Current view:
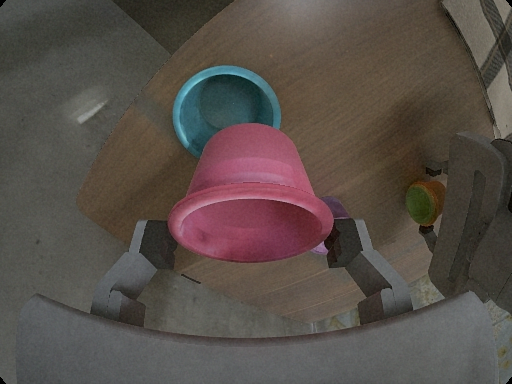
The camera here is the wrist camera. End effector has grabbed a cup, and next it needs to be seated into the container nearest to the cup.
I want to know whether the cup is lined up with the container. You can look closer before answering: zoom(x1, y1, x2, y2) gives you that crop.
zoom(130, 70, 360, 300)
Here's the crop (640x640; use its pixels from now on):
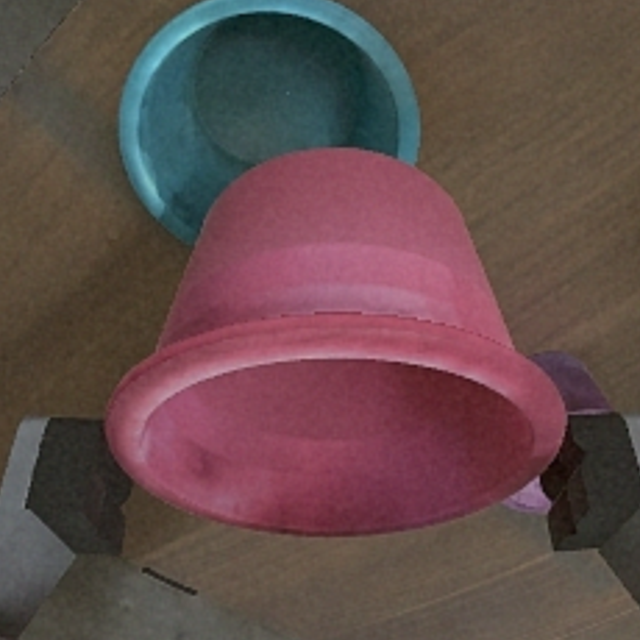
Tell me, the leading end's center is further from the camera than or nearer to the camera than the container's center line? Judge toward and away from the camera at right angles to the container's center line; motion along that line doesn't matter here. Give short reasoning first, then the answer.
Leading end at [333, 252], container at [265, 142]
Gap along the axis ≈ 36.6 mm
Pushed straight in, it lands at [332, 174]
Its miss has a component of 26.7 px further from the camera
Scale that way ≈ 3.7 px/mm
Offset = 26.7 / 3.7 = 7.2 mm
So: further
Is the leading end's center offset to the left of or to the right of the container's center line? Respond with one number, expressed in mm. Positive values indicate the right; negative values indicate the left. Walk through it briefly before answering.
Leading end at [333, 252], container at [265, 142]
Gap along the axis ≈ 36.6 mm
Pushed straight in, it lands at [332, 174]
Its miss has a component of 69.4 px to the right
Scale that way ≈ 4.08 px/mm
Offset = 69.4 / 4.08 = 17.0 mm
So: 17.0
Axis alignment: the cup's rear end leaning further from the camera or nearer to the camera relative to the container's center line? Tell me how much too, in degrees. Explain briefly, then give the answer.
If it were straight, the cup would be seen about 32° from end-on
It's seen about 45° from end-on
Its rear end leans 45 - 32 = 13° further from the camera, so its leading end points nearer to the camera
So: 13 deg further
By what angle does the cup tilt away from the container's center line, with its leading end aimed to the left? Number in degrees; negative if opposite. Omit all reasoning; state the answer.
1
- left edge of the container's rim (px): [136, 135]
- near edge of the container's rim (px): [276, 11]
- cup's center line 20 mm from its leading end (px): [334, 333]
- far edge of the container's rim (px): [259, 253]
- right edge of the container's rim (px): [397, 154]
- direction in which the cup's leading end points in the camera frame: [-0.02, -0.81, 0.59]
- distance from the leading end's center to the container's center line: 18.5 mm
